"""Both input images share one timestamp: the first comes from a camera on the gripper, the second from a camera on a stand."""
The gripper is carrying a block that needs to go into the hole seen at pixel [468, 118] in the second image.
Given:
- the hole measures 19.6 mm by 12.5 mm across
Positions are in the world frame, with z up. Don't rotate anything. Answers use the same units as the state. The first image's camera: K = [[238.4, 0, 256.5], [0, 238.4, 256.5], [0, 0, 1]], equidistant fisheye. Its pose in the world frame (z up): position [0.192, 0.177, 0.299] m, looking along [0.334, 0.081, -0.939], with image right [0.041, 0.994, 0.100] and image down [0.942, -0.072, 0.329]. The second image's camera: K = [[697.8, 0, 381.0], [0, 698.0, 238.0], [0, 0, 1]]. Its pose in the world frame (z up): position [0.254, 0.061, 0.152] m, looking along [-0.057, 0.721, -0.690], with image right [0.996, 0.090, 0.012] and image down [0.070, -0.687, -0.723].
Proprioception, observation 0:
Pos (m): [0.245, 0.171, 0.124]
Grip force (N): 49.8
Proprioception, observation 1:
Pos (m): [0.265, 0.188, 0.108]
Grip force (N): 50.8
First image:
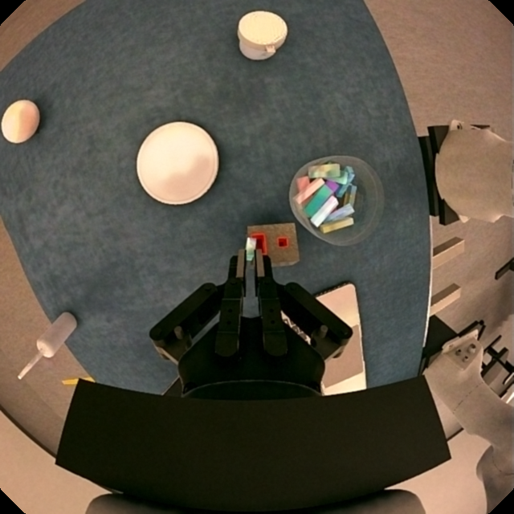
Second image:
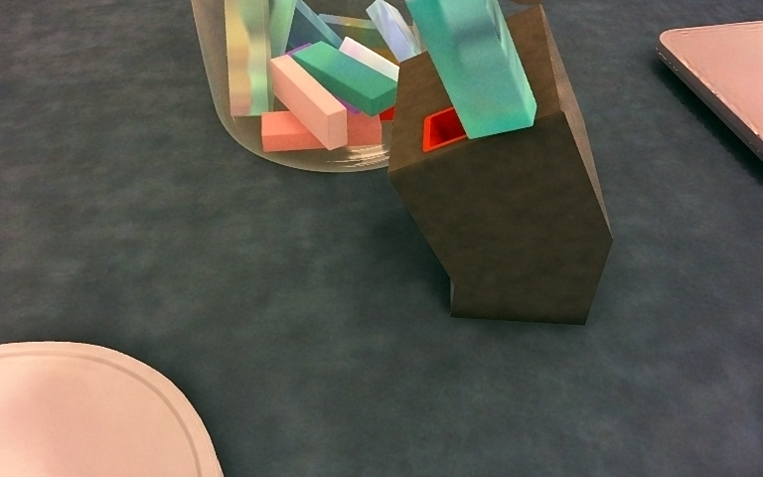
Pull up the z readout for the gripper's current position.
0.108 m
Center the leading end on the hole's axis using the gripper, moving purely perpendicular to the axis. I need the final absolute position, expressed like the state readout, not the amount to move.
[0.257, 0.200, 0.104]
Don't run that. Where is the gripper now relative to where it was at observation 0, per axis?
[0.020, 0.017, -0.016]
